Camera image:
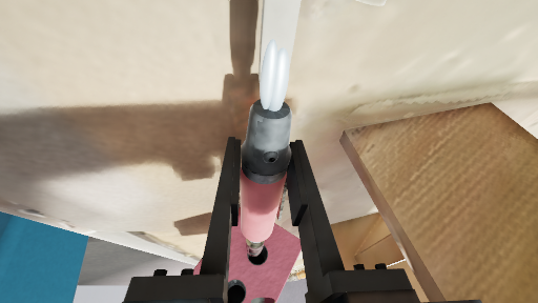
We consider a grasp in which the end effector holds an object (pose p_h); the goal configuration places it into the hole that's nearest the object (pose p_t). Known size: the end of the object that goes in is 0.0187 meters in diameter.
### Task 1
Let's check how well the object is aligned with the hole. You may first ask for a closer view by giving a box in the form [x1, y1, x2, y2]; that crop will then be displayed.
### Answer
[190, 193, 300, 303]
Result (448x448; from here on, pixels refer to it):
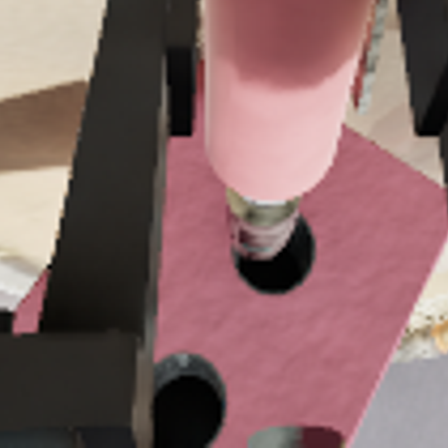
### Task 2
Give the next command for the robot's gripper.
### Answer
Tilt the object's back end 7° toward the bottom of the picture, pivoting on its leading end. Move the object 4 mm to the right and 2 mm toward the bottom of the picture. Then push it straight in.
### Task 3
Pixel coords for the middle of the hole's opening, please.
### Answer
[274, 248]
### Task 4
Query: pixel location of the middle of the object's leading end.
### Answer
[259, 228]
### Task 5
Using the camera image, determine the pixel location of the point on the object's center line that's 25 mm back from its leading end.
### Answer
[264, 186]
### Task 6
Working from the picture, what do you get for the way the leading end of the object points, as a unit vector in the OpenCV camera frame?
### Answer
[-0.10, 0.70, 0.70]
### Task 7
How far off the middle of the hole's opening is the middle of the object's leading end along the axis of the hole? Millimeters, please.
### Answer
Unclear from nearly end-on: about 0 to 14 mm. A side view would settle it.
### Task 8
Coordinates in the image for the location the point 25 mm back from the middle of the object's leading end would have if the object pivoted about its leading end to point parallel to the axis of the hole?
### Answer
[263, 200]
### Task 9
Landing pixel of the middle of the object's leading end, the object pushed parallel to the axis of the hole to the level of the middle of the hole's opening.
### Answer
[257, 238]
